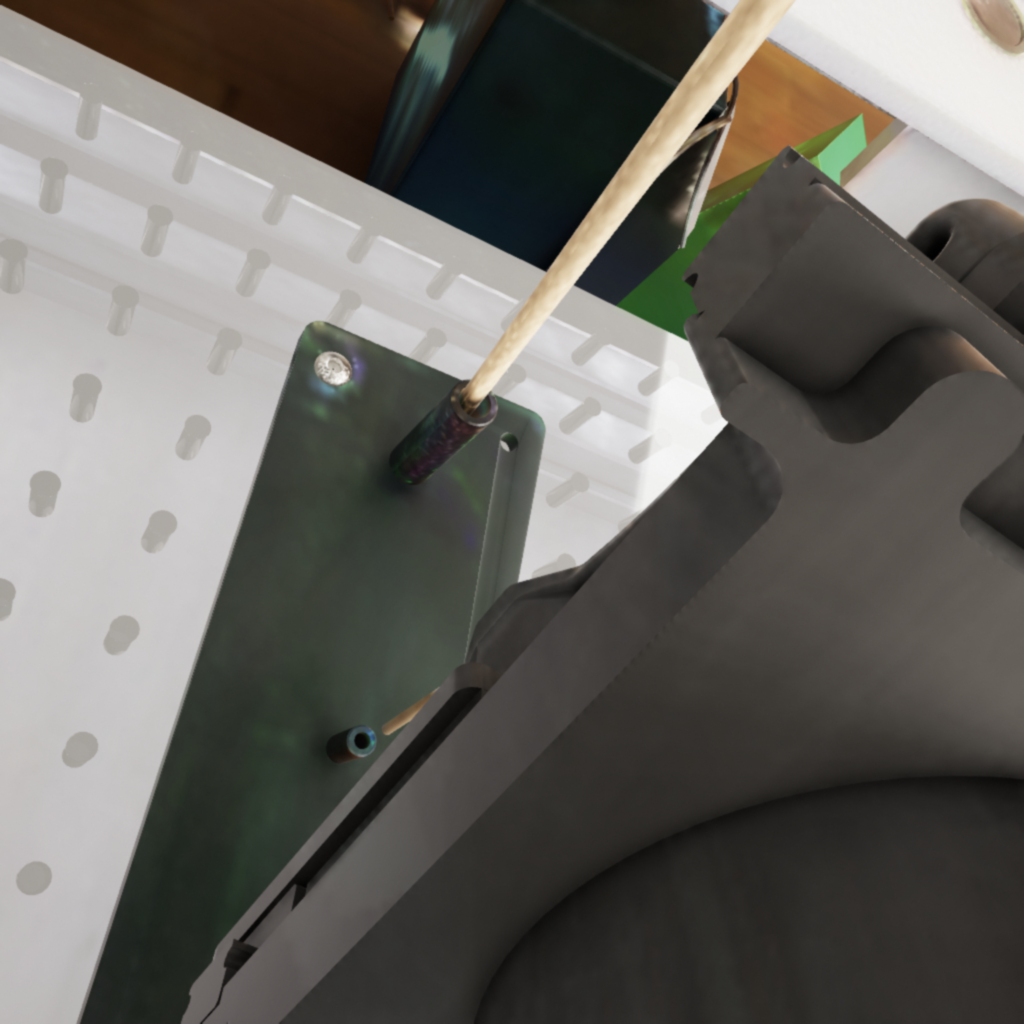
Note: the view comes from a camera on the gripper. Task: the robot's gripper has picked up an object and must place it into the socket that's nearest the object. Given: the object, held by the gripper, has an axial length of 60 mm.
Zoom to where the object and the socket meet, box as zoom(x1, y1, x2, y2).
zoom(340, 680, 450, 790)
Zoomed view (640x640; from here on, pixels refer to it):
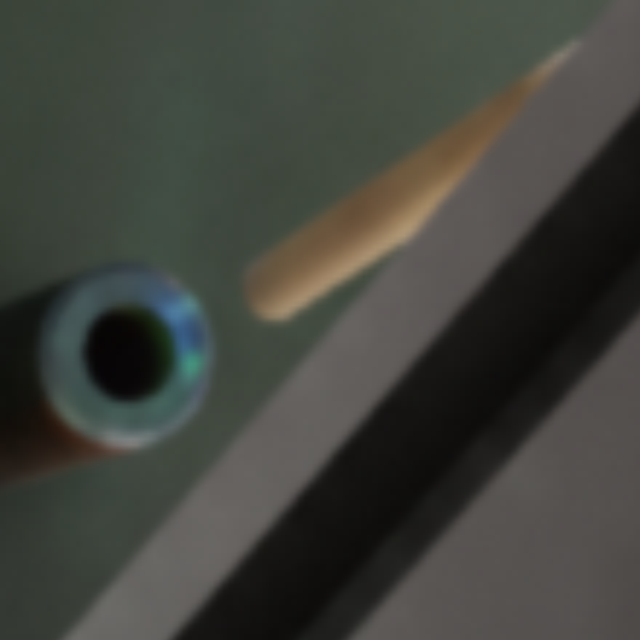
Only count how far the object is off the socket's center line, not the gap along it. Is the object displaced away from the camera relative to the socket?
Yes
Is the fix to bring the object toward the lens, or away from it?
Toward the lens, 4.6 mm.
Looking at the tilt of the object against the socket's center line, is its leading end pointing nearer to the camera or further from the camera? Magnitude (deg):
nearer, 9 deg
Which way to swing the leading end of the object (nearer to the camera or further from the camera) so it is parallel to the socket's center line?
further
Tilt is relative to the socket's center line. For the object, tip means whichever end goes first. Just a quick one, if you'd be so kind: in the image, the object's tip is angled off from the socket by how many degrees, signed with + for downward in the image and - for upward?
+7°
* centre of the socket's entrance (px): (129, 353)
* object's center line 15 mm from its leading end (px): (466, 158)
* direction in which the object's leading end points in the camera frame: [-0.53, 0.45, 0.71]
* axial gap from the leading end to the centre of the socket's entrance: 2.5 mm
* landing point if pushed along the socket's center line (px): (243, 299)
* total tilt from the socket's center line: 12 deg
